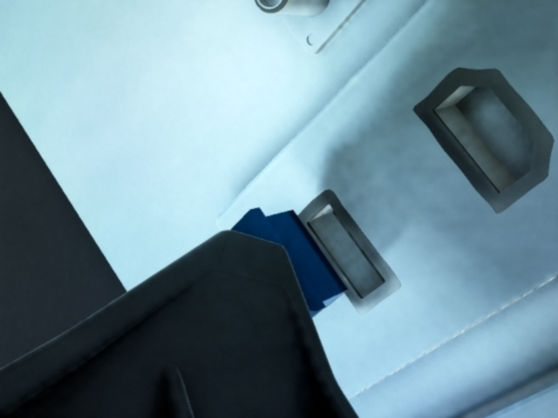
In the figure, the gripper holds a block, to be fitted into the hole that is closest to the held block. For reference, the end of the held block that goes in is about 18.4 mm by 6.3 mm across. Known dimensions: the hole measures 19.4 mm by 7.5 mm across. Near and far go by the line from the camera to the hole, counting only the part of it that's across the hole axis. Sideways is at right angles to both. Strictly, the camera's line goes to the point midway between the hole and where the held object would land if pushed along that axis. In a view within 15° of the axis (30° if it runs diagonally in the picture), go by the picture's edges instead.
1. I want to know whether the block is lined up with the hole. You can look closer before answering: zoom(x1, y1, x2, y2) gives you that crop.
zoom(240, 140, 410, 310)
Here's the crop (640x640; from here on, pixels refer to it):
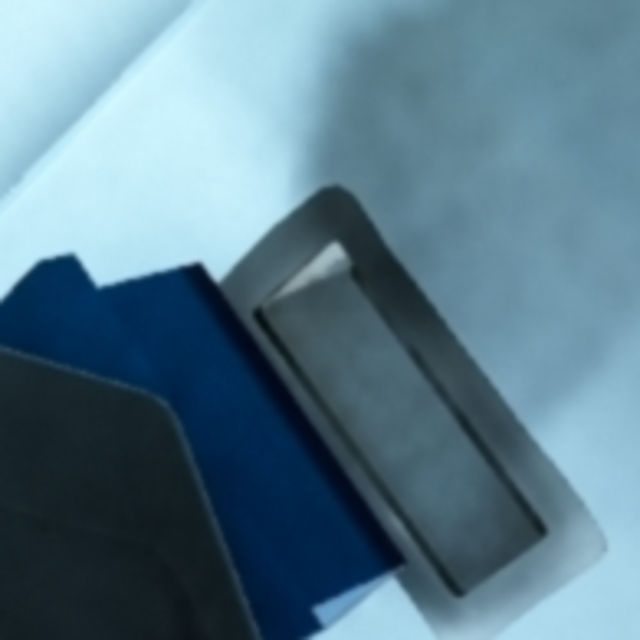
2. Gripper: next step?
Tilt the block's rear end 4.8° down in the image, pivoting on its leading end. Twist it 2.4° clockwise, as seen from its rear end. Shift the block 2.1 mm down in the image. Then slide it straight in.
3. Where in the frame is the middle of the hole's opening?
(395, 419)
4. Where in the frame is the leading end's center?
(264, 443)
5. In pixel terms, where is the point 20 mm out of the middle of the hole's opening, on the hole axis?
(188, 532)
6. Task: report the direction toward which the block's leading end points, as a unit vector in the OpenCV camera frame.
[0.63, -0.15, 0.76]
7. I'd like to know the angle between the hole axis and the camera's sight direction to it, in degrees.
33.5°
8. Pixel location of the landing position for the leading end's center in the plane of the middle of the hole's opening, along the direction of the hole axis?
(375, 385)
